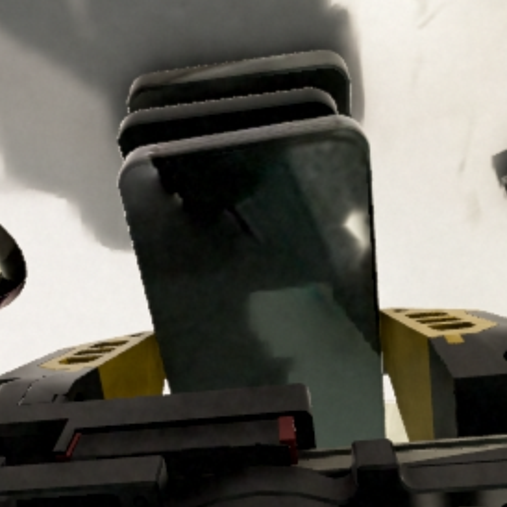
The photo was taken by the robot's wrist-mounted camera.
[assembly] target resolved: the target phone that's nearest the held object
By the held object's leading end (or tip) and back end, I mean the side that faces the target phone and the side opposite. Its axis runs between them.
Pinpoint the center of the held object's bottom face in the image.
[268, 329]
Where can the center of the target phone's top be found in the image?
[256, 281]
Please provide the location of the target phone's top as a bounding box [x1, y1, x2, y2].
[110, 96, 355, 400]
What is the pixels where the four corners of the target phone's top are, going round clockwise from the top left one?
[110, 129], [338, 96], [355, 386], [203, 400]
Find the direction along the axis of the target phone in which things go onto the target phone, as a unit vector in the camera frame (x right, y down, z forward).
[0.00, -0.58, 0.81]
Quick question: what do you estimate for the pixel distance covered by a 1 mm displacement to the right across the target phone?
2.5
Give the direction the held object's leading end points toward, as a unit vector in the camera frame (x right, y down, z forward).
[0.01, -0.40, 0.92]
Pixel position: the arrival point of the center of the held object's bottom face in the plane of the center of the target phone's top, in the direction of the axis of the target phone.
[264, 272]
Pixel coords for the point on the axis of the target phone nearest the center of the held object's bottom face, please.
[259, 339]
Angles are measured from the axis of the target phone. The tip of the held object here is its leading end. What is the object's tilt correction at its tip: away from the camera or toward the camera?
The tip needs 12° toward the camera.
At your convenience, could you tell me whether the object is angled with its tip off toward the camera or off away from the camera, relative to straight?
Away
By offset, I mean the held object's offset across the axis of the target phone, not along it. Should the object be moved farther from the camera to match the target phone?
Yes
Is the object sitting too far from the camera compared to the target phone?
No
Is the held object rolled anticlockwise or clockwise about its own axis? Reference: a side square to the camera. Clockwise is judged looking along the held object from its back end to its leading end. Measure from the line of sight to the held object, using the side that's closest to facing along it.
anticlockwise
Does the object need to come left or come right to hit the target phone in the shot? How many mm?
Left, 3.5 mm
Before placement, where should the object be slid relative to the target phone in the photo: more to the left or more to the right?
It should be slid more to the left.
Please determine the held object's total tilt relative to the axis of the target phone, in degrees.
12
